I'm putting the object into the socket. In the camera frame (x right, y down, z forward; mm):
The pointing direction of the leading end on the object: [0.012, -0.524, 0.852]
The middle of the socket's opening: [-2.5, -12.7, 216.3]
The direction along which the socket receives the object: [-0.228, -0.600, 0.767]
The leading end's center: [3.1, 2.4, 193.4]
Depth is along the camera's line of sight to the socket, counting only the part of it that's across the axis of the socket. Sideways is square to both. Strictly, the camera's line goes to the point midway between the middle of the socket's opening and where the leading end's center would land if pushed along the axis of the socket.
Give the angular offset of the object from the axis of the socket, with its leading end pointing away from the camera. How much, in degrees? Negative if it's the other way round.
10
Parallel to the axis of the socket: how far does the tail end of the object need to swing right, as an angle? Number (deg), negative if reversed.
11
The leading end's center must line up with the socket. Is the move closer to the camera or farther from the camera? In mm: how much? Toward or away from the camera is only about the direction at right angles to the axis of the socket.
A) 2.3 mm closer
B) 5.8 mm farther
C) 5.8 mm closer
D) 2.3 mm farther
D
